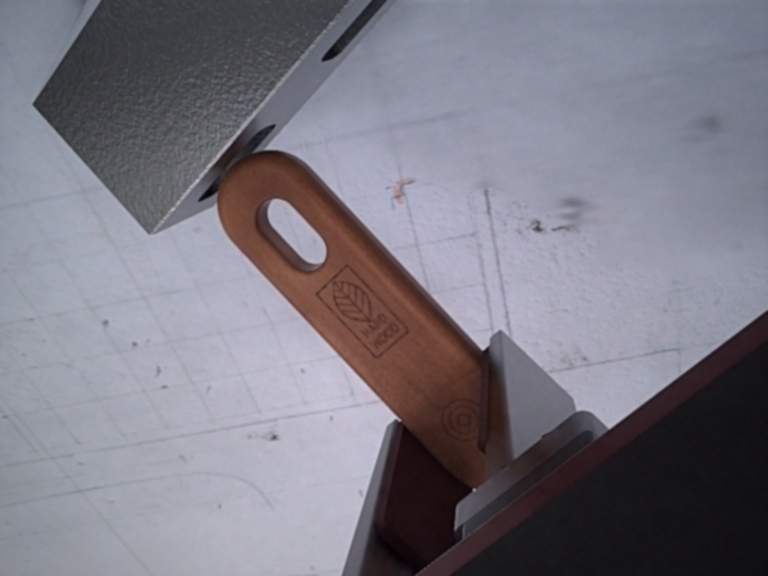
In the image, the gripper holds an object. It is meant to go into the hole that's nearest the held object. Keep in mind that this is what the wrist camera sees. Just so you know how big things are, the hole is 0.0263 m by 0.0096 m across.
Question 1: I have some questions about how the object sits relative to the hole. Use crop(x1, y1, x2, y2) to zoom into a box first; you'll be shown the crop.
crop(80, 20, 550, 490)
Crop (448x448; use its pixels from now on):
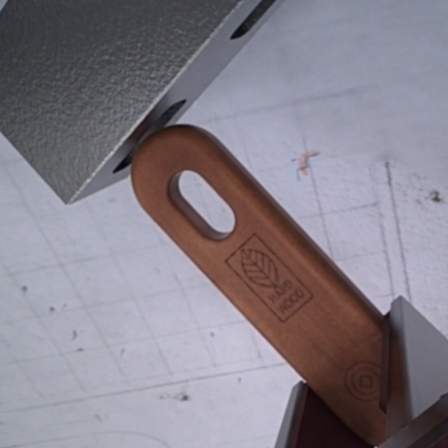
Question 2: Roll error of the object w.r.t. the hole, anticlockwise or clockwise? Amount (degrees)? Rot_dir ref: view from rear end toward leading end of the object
10 deg clockwise
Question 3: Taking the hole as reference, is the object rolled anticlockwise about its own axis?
no
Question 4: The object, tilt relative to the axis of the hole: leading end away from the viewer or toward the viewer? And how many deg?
1 deg toward
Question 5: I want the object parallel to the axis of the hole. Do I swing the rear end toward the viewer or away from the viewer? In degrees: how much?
1 deg toward
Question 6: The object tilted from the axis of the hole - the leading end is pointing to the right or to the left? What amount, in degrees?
1 deg left
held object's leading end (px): (146, 138)
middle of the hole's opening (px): (148, 137)
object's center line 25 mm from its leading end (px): (218, 215)
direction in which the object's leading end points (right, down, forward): [-0.68, -0.73, -0.04]
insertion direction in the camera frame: [-0.67, -0.75, -0.02]
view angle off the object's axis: 80 deg
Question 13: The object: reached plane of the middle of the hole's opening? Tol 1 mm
yes
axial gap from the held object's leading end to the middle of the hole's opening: 0.0002 m
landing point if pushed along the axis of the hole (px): (145, 137)
